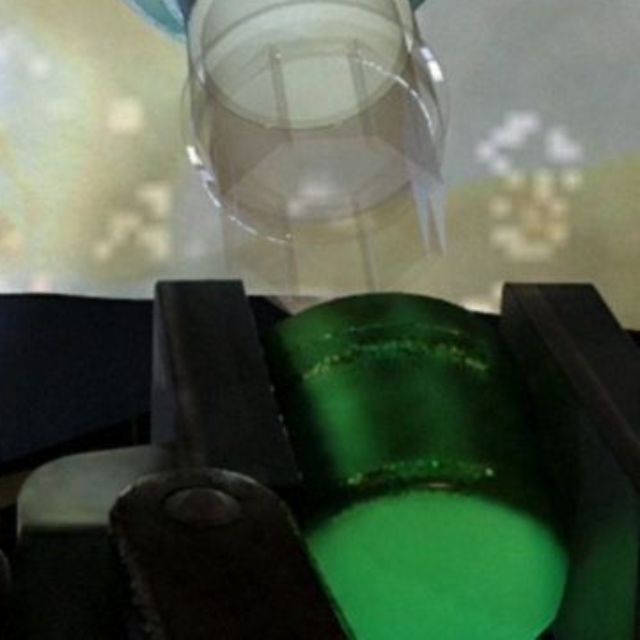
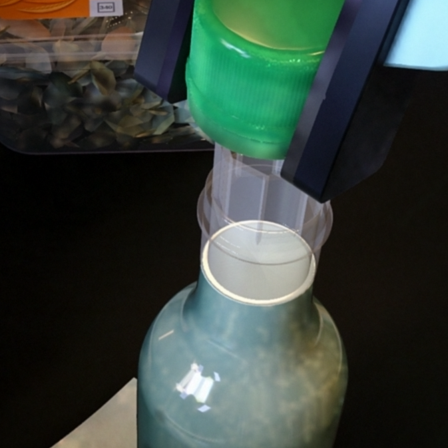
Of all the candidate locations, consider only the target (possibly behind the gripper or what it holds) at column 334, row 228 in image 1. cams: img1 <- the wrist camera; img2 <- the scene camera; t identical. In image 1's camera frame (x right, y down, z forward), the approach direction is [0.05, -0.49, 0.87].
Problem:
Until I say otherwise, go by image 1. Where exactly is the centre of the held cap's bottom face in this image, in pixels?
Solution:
[369, 400]

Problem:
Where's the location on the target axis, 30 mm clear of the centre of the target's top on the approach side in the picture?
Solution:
[375, 477]

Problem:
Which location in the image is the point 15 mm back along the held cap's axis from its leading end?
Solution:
[405, 542]

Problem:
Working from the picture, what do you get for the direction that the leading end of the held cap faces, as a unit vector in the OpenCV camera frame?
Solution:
[-0.02, -0.54, 0.84]

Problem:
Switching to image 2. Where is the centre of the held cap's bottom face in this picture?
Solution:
[266, 103]

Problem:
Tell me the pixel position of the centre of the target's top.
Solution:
[276, 141]

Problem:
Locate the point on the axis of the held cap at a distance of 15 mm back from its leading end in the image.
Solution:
[278, 29]

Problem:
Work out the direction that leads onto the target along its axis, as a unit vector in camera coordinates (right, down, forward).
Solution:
[-0.15, 0.69, 0.71]

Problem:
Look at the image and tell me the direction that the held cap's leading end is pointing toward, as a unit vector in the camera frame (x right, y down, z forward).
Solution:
[-0.18, 0.63, 0.76]

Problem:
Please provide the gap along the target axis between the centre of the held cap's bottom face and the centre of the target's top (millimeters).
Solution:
13.7 mm

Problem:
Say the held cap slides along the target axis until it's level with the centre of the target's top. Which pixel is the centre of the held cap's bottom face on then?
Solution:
[259, 167]

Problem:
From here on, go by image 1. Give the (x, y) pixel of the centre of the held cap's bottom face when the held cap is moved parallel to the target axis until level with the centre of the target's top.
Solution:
[351, 293]

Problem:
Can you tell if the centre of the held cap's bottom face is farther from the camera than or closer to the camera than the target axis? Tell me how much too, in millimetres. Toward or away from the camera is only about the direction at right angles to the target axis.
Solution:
farther, 7.6 mm

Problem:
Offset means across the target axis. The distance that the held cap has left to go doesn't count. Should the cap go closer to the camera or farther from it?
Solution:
Closer

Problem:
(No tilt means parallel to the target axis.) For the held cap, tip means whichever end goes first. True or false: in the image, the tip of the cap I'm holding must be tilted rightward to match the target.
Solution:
True

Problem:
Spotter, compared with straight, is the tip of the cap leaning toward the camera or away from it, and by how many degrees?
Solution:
Toward the camera, 4°

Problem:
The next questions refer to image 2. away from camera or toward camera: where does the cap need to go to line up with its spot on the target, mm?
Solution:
away from camera, 7.3 mm

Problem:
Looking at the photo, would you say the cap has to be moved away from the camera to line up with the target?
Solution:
Yes
